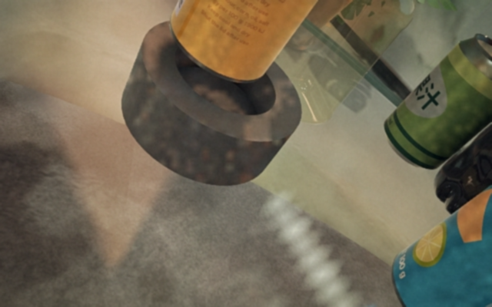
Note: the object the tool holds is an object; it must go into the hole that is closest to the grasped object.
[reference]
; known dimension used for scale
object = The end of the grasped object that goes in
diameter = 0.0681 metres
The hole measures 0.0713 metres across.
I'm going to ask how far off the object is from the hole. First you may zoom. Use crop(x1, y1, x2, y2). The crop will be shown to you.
crop(160, 0, 380, 220)
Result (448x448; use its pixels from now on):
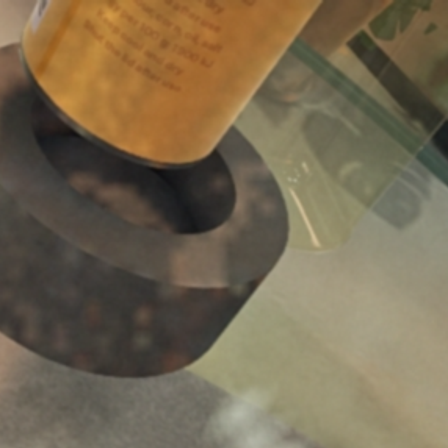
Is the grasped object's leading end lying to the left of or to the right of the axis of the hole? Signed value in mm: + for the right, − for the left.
-13.8
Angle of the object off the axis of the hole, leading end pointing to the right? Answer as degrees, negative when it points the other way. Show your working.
Leading end at (120, 90)
30 mm back along its center line: (168, 12)
If it were straight, that would be at (163, 8)
The difference has a component of 6.1 px to the right
At about 3.5 px/mm, that's 6.1 / 3.5 = 1.7 mm
Its back end leans asin(1.7 / 30) = 3° that way, so its leading end points to the left
So: -3
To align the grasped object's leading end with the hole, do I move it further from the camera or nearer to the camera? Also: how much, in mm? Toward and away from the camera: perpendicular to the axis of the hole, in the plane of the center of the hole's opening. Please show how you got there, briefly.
Leading end at (120, 90), hole at (137, 152)
Gap along the axis ≈ 12.9 mm
Pushed straight in, it lands at (104, 122)
Its miss has a component of 9.7 px further from the camera
Scale that way ≈ 1.65 px/mm
Offset = 9.7 / 1.65 = 5.9 mm
So: nearer, 5.9 mm
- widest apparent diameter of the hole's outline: 227 px
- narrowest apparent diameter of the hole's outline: 120 px
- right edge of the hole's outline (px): (234, 207)
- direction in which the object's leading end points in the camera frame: [-0.50, 0.60, 0.63]
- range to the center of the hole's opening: 29.2 cm
